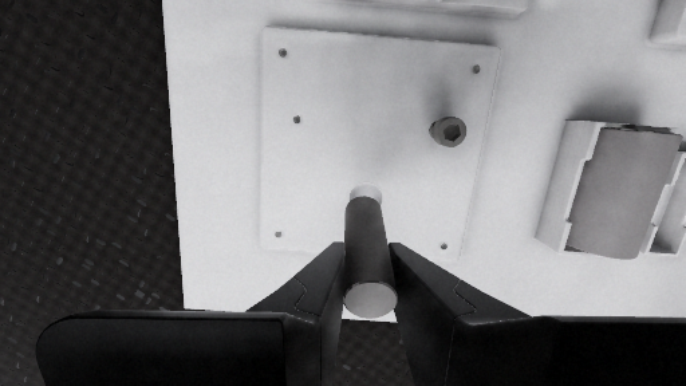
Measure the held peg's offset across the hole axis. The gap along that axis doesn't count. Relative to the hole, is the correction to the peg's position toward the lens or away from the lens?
Away from the lens

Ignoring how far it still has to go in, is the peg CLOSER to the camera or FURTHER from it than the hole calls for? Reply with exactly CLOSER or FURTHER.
CLOSER

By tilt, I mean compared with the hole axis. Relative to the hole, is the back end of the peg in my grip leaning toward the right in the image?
No

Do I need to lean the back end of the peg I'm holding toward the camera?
Yes.

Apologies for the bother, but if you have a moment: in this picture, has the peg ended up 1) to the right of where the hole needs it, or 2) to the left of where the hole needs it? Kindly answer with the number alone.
2

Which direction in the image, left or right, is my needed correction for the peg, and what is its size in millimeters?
Right, 3 mm

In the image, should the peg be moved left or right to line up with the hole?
Right
